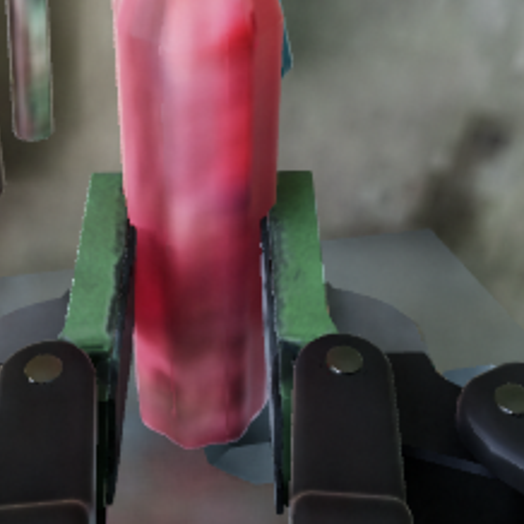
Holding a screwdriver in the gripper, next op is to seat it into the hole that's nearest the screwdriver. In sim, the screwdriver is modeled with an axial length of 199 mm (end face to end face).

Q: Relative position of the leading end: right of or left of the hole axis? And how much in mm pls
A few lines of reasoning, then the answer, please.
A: Leading end at x=201, y=399, hole at x=268, y=436
Gap along the axis ≈ 7.8 mm
Pushed straight in, it lands at x=203, y=437
Its miss has a component of 64.8 px left
Scale that way ≈ 5.5 px/mm
Offset = 64.8 / 5.5 = 11.8 mm
Final answer: Left, 11.8 mm

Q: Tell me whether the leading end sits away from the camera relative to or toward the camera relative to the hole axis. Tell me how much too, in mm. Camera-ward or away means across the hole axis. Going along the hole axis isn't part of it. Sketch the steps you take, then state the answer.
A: Leading end at x=201, y=399, hole at x=268, y=436
Gap along the axis ≈ 7.8 mm
Pushed straight in, it lands at x=203, y=437
Its miss has a component of 1.2 px away from the camera
Scale that way ≈ 3.54 px/mm
Offset = 1.2 / 3.54 = 0.3 mm
Final answer: Away, 0.3 mm

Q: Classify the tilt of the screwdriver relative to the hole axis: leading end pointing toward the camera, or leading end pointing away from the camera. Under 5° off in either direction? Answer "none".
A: Away

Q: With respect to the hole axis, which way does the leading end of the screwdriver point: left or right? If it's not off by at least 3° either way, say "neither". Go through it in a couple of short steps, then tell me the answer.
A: Leading end at x=201, y=399
50 mm back along its center line: x=196, y=182
If it were straight, that would be at x=191, y=136
The difference has a component of 6.1 px right
At about 6.23 px/mm, that's 6.1 / 6.23 = 1.0 mm
Its tail end leans asin(1.0 / 50) = 1° that way, so its leading end points left
Final answer: neither

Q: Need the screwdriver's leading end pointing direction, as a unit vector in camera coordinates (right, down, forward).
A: [0.01, 0.86, 0.51]
